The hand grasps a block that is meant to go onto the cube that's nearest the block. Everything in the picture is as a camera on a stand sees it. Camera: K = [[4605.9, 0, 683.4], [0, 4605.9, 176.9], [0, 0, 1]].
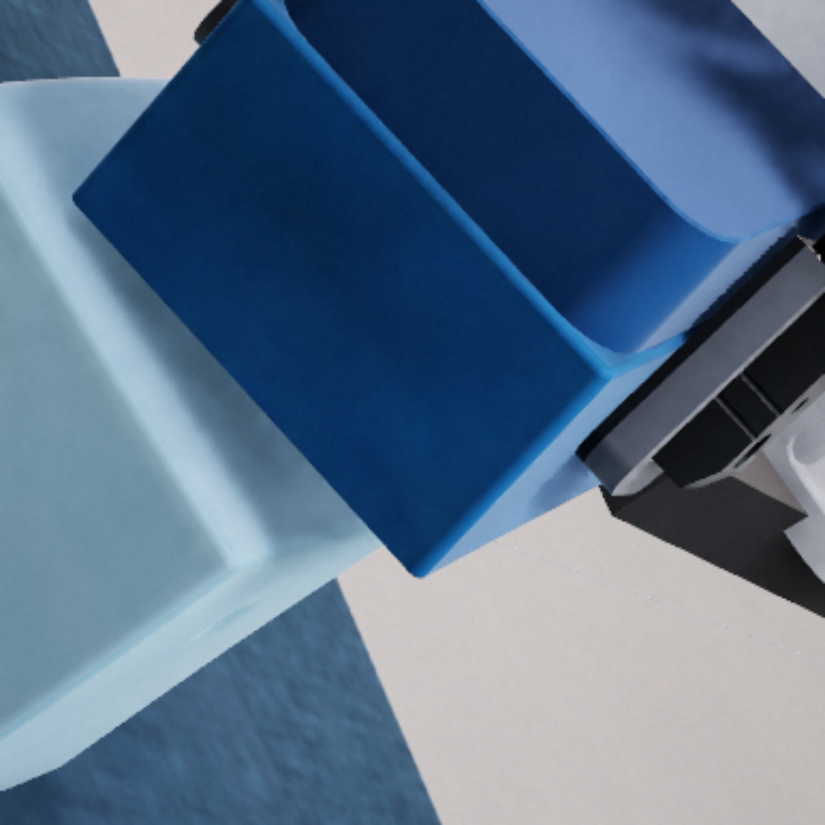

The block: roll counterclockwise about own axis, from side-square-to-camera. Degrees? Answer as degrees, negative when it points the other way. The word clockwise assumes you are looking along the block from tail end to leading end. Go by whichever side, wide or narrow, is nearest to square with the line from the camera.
-12.0
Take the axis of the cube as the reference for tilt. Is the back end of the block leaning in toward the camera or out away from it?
toward
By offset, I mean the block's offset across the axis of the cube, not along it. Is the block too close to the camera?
No.
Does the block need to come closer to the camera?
Yes.
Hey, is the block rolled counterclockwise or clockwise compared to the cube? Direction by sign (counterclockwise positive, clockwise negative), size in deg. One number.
1.6
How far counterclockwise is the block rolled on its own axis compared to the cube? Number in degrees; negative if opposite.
1.6
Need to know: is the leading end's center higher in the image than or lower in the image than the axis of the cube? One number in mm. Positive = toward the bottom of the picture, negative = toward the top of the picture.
14.7
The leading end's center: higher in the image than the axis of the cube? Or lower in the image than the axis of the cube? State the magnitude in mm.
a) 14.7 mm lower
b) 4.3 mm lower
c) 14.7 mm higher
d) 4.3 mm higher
a
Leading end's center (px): [357, 339]
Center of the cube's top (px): [213, 295]
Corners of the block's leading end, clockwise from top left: [65, 196], [305, 123], [626, 472], [416, 582]
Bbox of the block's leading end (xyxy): [65, 123, 626, 582]
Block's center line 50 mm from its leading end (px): [611, 60]
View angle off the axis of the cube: 69.0°
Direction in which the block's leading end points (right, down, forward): [-0.63, 0.68, 0.37]
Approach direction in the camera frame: [-0.80, 0.54, 0.26]
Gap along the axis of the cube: 11.7 mm
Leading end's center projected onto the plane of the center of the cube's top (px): [284, 390]
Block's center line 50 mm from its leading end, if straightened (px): [680, 117]
